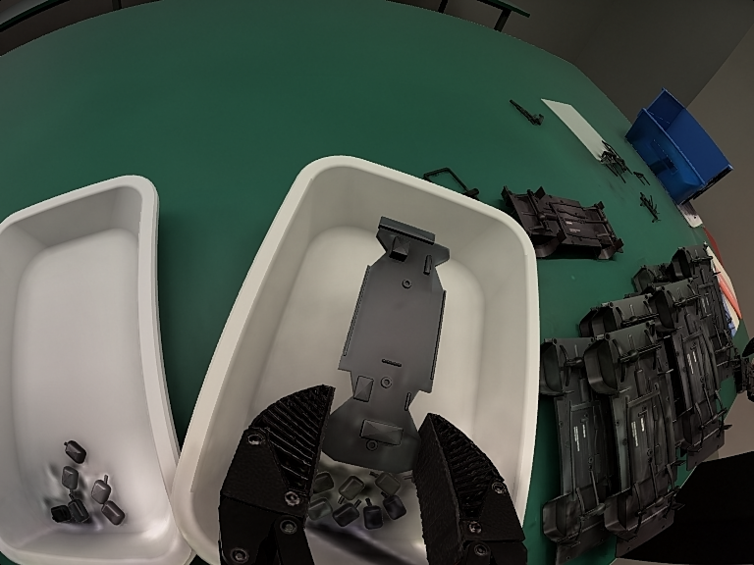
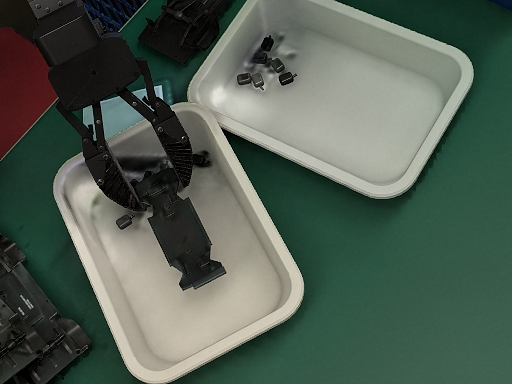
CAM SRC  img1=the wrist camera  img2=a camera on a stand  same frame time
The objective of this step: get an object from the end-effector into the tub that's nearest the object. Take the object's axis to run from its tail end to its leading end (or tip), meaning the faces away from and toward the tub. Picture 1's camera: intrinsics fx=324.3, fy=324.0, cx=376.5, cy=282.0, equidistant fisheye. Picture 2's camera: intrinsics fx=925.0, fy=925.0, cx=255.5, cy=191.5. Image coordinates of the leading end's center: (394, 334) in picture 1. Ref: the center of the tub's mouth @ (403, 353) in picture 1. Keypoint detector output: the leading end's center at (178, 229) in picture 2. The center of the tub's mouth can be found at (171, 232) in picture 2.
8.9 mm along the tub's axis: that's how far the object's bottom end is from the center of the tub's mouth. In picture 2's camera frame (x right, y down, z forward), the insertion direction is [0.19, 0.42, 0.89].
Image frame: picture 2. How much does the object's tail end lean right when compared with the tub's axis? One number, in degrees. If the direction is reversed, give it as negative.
0
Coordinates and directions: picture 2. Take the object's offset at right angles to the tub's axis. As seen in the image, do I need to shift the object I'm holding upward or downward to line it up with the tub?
upward
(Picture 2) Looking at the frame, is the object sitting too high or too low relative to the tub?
Too low
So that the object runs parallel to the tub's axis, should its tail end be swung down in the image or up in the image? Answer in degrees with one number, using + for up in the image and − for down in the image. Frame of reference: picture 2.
0
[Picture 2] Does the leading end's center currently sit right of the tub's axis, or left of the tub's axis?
Right
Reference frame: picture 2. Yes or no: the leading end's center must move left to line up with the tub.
Yes
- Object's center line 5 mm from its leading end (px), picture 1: (397, 331)
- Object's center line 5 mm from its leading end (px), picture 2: (177, 226)
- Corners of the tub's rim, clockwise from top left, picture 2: (54, 174), (194, 101), (302, 297), (144, 381)
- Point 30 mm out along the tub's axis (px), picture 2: (162, 220)
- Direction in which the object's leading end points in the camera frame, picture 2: [0.19, 0.43, 0.88]
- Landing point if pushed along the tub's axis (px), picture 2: (180, 232)
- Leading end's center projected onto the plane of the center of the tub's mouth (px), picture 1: (389, 340)
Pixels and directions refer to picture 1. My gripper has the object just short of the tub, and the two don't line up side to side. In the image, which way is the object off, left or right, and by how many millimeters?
Left, 7 mm
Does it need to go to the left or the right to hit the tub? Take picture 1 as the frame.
right
